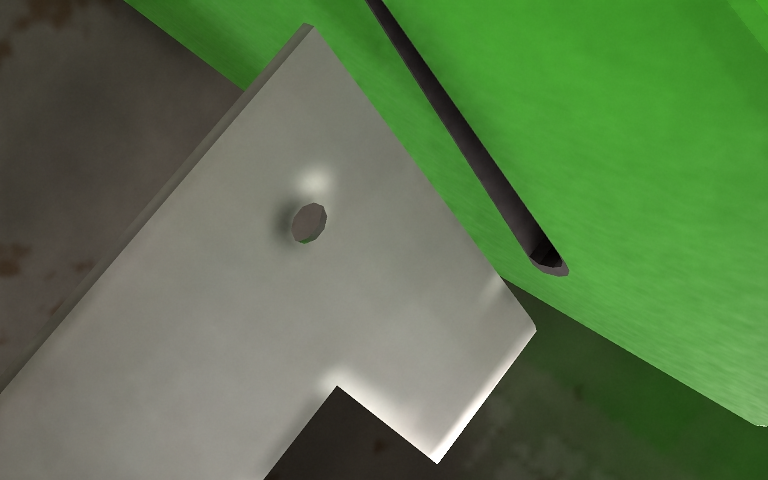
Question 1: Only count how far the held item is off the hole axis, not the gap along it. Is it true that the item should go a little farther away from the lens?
Yes

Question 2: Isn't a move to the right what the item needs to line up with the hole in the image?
No

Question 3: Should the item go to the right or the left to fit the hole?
It should go to the left.
